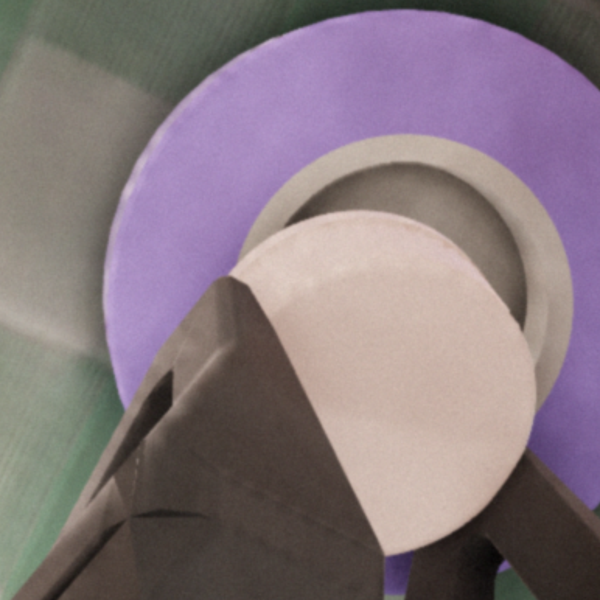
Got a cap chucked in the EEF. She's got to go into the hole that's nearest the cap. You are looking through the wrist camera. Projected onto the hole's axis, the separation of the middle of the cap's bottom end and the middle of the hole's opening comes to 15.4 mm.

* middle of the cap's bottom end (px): (349, 362)
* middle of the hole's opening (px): (403, 312)
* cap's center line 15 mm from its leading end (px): (378, 410)
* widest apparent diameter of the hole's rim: 299 px
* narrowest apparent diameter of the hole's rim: 288 px
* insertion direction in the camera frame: [-0.15, -0.18, 0.97]
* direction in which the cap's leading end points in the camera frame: [-0.20, -0.39, 0.90]
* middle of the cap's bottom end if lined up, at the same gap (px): (429, 327)
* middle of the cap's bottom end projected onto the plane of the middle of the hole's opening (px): (329, 345)

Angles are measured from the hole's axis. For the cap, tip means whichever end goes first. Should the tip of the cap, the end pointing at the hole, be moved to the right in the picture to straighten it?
Yes

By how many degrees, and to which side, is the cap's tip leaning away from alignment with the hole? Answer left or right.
3 degrees, left

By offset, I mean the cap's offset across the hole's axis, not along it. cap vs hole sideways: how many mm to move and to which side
9.8 mm, right

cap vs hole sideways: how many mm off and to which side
9.8 mm, left

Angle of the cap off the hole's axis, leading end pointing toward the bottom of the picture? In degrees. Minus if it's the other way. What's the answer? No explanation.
-13

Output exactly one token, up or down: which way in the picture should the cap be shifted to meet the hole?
up

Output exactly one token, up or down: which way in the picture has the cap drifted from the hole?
down
